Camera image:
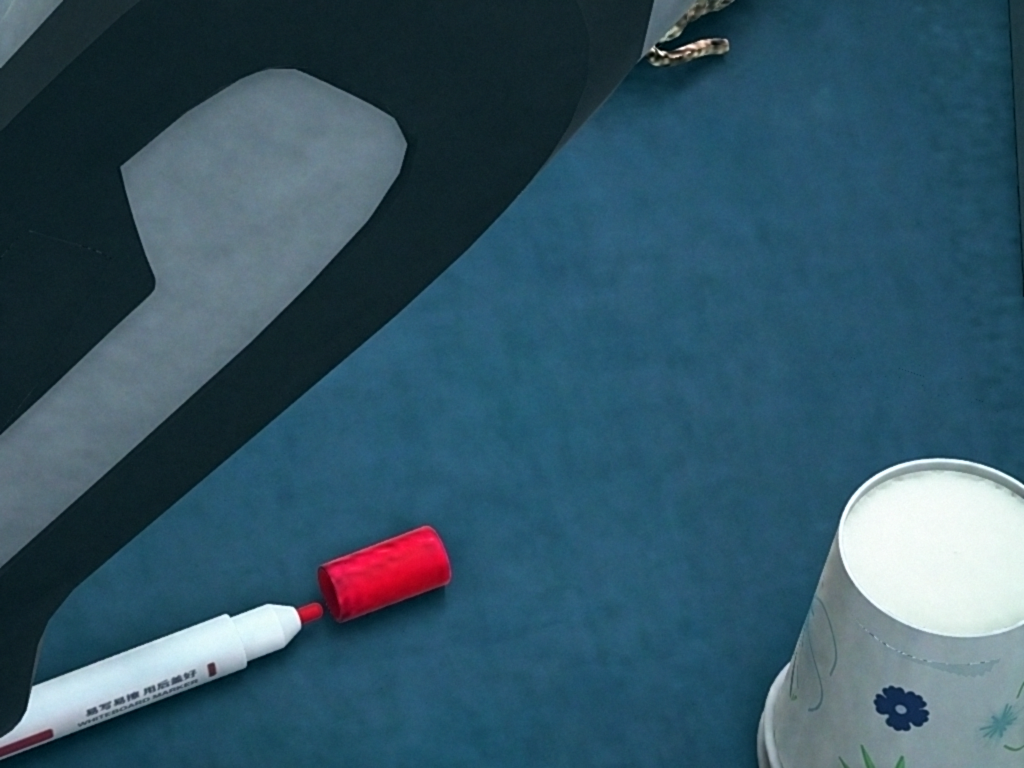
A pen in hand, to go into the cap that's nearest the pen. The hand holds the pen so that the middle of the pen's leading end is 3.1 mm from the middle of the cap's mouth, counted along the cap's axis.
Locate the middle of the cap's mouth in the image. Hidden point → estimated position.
x=329, y=594
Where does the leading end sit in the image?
x=321, y=608
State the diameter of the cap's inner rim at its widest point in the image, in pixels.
53 px
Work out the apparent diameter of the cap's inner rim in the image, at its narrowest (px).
12 px
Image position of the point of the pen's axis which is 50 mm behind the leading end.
x=140, y=676
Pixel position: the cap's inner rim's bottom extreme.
x=338, y=619
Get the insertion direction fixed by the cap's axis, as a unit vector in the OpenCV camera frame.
[0.90, -0.32, 0.30]
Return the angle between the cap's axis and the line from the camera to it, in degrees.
76.4°
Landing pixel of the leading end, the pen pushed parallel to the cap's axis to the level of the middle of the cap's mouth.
x=332, y=604
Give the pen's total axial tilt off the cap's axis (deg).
0.7°
